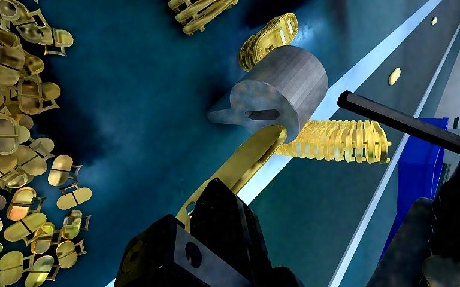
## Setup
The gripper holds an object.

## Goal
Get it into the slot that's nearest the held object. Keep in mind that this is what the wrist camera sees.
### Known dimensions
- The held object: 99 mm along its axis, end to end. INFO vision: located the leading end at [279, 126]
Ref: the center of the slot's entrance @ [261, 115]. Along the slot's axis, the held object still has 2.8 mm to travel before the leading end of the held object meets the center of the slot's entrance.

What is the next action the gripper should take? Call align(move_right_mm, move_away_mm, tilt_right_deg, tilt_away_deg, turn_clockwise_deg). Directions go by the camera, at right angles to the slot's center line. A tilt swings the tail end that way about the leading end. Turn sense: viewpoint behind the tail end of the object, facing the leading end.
align(-15.4, 6.1, 4, -11, 0)
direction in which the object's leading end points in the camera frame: [0.68, -0.68, 0.27]
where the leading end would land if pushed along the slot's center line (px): [281, 124]
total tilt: 11 degrees
